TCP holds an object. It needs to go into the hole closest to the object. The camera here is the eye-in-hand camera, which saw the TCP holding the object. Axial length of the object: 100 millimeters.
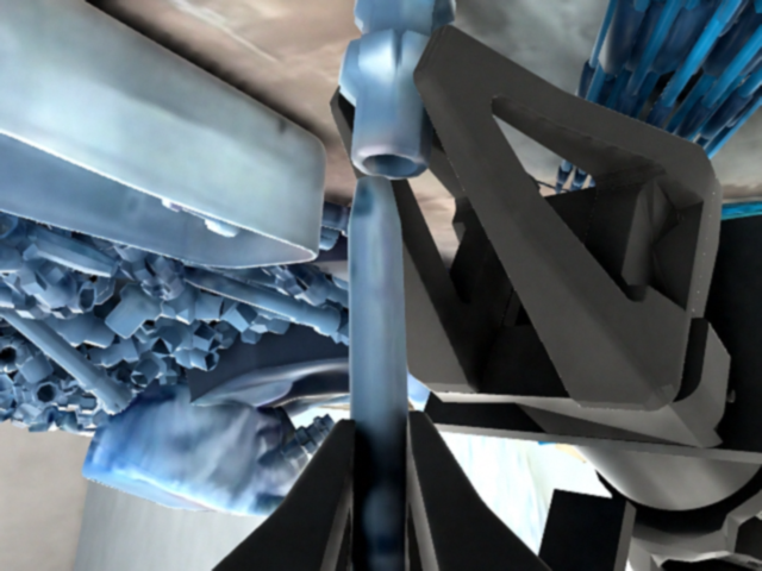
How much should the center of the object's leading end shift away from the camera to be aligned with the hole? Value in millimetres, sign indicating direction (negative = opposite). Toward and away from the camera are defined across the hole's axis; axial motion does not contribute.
-3.9
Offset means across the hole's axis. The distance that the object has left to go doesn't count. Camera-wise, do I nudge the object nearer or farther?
nearer
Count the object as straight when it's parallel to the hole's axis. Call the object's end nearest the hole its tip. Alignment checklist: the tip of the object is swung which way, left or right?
left
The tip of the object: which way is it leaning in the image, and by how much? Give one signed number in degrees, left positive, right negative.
6°
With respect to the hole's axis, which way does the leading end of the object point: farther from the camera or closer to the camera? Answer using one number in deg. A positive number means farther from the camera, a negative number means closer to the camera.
1
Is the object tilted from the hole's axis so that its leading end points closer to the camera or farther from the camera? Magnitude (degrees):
Farther, 1°
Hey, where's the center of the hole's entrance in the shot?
x=390, y=165
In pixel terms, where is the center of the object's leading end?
x=373, y=181
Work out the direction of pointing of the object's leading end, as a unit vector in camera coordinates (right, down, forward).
[-0.03, -0.98, 0.21]
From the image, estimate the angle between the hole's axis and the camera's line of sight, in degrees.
68°
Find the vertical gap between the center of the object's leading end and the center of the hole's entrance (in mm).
2.2 mm
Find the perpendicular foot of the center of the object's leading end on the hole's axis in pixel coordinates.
x=389, y=175
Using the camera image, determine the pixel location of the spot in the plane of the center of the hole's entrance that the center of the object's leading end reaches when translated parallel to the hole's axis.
x=374, y=171
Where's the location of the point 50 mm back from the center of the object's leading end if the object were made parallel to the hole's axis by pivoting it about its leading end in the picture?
x=349, y=442
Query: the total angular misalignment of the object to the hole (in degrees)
6°
